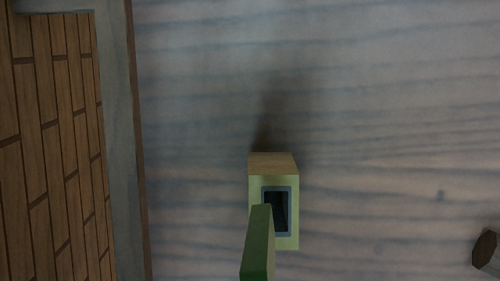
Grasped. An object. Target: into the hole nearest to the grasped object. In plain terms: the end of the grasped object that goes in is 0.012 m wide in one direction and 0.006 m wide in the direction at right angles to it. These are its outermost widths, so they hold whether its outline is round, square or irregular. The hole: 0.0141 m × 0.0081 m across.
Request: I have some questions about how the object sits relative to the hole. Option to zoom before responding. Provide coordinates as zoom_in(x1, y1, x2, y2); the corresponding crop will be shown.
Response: zoom_in(200, 151, 330, 281)
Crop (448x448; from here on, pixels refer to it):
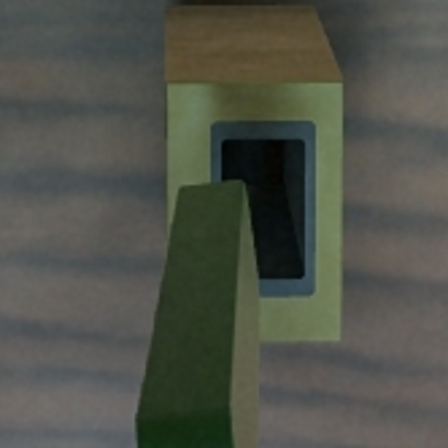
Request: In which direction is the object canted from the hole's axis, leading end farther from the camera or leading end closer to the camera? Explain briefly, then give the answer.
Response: If it were straight, the object would be seen about 17° from end-on
It's seen about 16° from end-on
Its tail end leans 17 - 16 = 1° closer to the camera, so its leading end points farther from the camera
Answer: farther
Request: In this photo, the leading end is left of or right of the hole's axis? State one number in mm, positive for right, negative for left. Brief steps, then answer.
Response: Leading end at [219, 239], hole at [263, 209]
Gap along the axis ≈ 11.0 mm
Pushed straight in, it lands at [216, 206]
Its miss has a component of 45.4 px left
Scale that way ≈ 10.42 px/mm
Offset = 45.4 / 10.42 = 4.4 mm
Answer: -4.4
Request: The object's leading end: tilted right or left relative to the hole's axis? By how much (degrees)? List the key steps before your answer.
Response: Leading end at [219, 239]
30 mm back along its center line: [209, 347]
If it were straight, that would be at [230, 355]
The difference has a component of 19.5 px left
At about 13.12 px/mm, that's 19.5 / 13.12 = 1.5 mm
Its tail end leans asin(1.5 / 30) = 3° that way, so its leading end points right
Answer: right, 3°
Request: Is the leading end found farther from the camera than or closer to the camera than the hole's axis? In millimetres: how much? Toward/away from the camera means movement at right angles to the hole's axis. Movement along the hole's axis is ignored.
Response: closer, 0.9 mm
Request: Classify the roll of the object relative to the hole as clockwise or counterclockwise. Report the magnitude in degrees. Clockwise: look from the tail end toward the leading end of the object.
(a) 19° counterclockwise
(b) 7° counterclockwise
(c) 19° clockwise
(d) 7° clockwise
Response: b
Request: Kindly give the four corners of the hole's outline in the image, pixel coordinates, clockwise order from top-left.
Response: [221, 139], [305, 138], [304, 279], [221, 279]
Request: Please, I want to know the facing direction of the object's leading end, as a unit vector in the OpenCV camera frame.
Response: [0.05, -0.14, 0.99]
